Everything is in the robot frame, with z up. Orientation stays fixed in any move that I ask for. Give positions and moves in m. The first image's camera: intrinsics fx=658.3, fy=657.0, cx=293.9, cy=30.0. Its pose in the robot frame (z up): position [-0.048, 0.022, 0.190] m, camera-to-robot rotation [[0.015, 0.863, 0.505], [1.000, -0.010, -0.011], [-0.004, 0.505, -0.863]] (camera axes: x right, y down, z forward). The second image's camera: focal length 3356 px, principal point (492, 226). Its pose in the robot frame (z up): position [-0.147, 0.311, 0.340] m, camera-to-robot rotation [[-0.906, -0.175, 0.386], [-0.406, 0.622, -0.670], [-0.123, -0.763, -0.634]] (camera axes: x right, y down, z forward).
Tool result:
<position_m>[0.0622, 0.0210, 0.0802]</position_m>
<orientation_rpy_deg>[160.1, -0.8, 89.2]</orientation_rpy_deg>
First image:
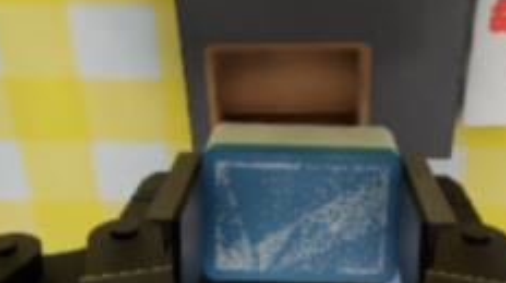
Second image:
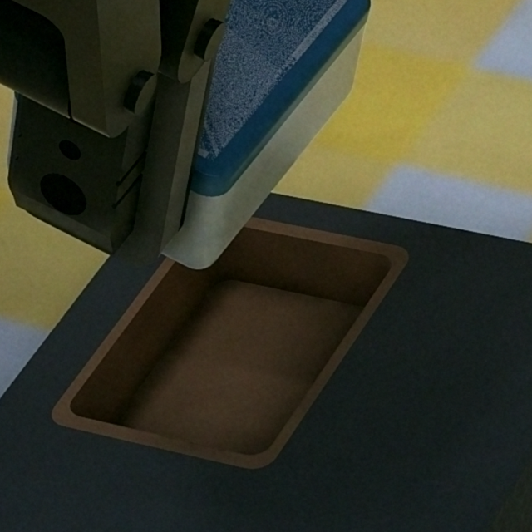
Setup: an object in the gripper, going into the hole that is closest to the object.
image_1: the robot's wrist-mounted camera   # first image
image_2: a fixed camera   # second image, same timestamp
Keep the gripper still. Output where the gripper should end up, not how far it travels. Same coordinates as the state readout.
[0.0622, 0.0210, 0.0802]
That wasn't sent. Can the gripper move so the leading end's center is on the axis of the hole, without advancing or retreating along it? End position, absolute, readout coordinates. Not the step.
[0.0639, 0.0174, 0.0802]
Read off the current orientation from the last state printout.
[160.1, -0.8, 89.2]
